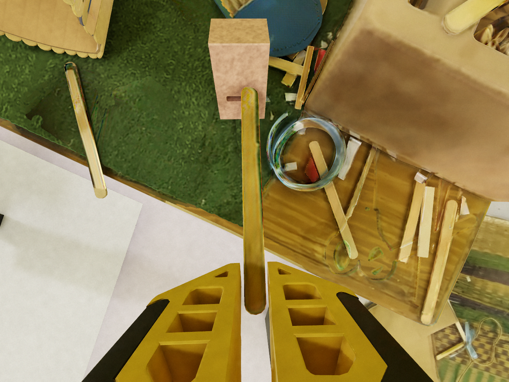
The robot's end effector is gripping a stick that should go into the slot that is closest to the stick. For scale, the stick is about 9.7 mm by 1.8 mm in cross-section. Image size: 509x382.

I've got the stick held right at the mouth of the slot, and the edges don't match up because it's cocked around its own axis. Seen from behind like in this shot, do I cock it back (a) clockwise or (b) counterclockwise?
b
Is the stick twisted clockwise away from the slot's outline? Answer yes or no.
Yes
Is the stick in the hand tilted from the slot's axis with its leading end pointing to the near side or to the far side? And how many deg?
16° to the near side
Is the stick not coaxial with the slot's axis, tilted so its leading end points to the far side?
no
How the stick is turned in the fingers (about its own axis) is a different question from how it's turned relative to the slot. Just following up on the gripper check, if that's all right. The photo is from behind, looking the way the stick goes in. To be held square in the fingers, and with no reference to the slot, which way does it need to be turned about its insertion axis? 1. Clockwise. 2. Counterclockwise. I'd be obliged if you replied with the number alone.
2
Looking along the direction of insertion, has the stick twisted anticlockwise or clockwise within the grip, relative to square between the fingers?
clockwise
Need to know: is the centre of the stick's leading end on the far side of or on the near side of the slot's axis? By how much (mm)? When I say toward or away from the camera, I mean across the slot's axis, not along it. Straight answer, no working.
9.3 mm to the near side
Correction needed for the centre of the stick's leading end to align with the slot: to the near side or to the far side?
far side
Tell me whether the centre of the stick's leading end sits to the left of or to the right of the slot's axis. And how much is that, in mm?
7.9 mm right
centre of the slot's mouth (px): (236, 98)
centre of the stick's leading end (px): (249, 87)
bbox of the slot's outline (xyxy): [226, 96, 245, 101]
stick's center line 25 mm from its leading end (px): (250, 128)
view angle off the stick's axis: 51°
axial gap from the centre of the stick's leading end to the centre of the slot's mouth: 2.8 mm
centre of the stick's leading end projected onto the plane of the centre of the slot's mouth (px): (249, 84)
